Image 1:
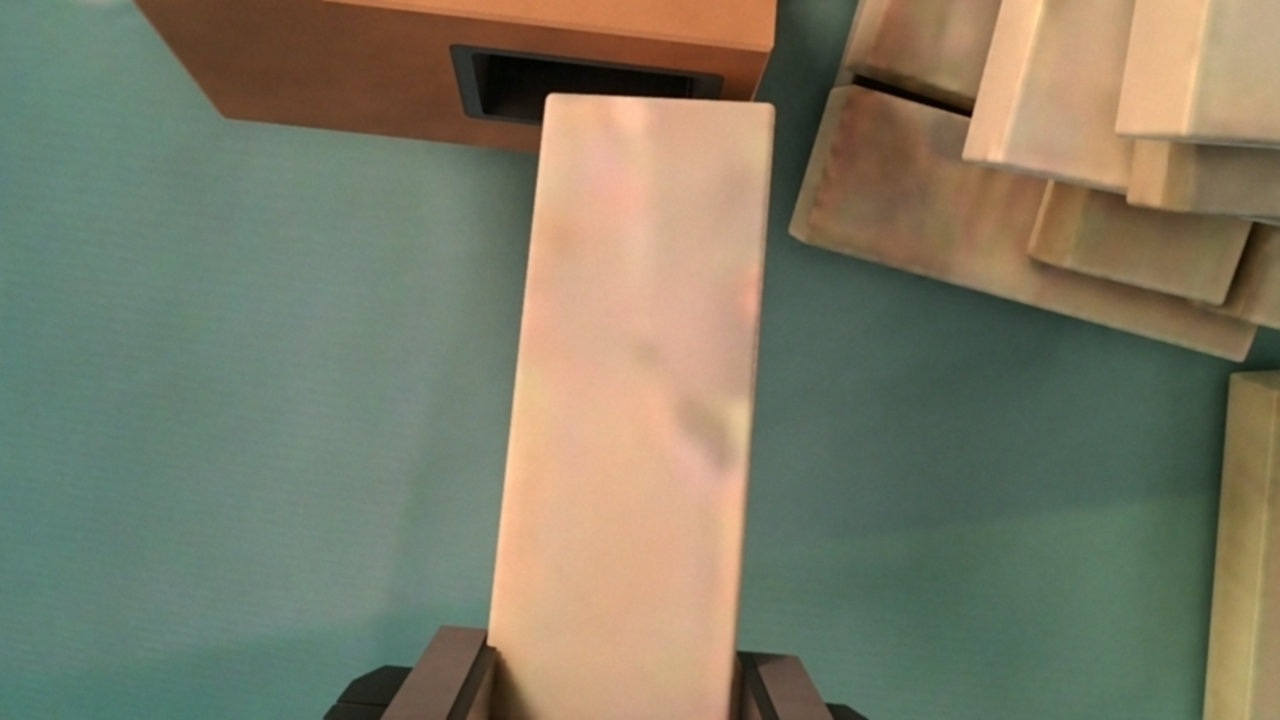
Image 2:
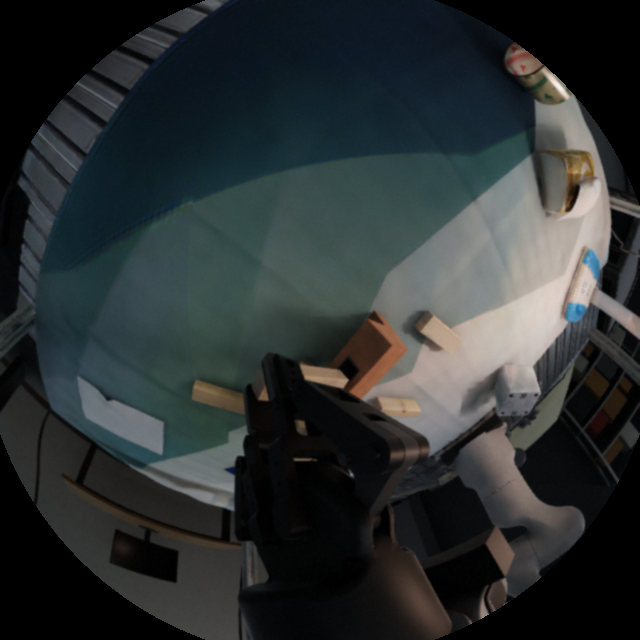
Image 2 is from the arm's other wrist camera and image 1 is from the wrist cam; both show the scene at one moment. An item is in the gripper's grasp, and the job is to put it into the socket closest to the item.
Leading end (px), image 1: (664, 121)
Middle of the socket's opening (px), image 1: (586, 97)
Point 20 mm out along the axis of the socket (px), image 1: (569, 258)
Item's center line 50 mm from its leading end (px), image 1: (624, 568)
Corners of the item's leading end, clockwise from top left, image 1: (545, 90), (776, 100), (771, 150), (567, 140)
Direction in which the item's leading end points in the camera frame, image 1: [0.09, -0.98, 0.15]
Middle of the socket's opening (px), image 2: (343, 374)
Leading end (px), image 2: (337, 385)
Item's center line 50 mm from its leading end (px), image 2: (290, 382)
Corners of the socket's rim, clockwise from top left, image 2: (347, 357), (357, 371), (339, 391), (330, 377)
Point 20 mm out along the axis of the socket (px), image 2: (328, 374)
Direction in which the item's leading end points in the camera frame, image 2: [0.71, 0.23, 0.66]
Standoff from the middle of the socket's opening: 4.2 mm
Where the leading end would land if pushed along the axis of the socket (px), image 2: (340, 385)
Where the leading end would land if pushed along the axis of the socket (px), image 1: (667, 88)

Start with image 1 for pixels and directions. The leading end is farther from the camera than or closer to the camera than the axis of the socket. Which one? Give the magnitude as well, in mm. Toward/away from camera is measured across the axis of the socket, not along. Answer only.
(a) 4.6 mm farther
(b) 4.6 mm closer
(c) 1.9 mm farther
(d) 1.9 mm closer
b

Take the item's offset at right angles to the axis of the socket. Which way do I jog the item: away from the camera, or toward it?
away

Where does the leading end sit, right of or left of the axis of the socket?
Right

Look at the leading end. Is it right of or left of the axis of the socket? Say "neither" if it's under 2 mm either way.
Right

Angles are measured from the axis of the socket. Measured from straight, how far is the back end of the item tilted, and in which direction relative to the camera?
3°, away from the camera

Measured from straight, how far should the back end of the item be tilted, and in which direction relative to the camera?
3°, toward the camera

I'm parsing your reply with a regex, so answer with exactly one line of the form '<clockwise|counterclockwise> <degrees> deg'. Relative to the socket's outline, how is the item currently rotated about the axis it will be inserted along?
counterclockwise 9 deg

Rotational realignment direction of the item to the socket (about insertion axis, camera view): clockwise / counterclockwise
clockwise

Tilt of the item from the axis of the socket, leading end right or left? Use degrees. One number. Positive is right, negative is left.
0
